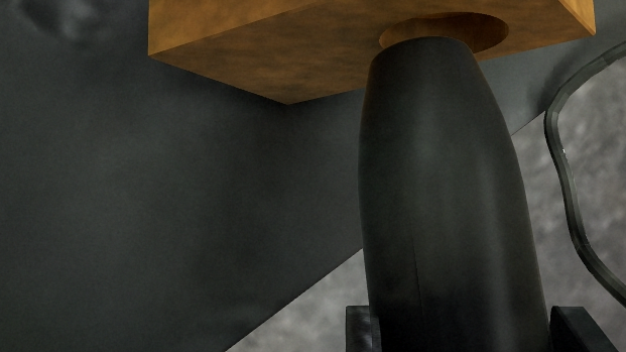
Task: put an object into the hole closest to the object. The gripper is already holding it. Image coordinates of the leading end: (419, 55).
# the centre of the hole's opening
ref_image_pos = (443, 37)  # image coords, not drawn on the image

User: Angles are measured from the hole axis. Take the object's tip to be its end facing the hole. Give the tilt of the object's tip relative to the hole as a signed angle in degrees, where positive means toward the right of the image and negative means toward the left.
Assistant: -5°
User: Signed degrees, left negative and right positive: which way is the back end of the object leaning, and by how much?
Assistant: +5°
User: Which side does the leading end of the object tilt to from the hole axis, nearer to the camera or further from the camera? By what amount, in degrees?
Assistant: Further, 4 degrees
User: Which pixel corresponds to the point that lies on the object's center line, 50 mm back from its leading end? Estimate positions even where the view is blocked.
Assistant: (448, 253)
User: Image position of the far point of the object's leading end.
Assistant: (421, 74)
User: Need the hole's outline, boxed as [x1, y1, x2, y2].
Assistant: [379, 11, 509, 59]
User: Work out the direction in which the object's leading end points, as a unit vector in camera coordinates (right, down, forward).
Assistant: [-0.10, -0.96, 0.26]
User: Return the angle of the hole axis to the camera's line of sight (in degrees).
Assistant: 69 degrees
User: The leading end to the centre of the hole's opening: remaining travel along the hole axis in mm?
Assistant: 4 mm
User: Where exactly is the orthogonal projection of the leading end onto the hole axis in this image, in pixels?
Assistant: (444, 54)
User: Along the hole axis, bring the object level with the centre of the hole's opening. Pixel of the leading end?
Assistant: (418, 39)
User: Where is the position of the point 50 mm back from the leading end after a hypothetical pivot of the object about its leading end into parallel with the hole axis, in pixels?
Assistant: (428, 257)
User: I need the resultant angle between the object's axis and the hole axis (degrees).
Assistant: 7 degrees
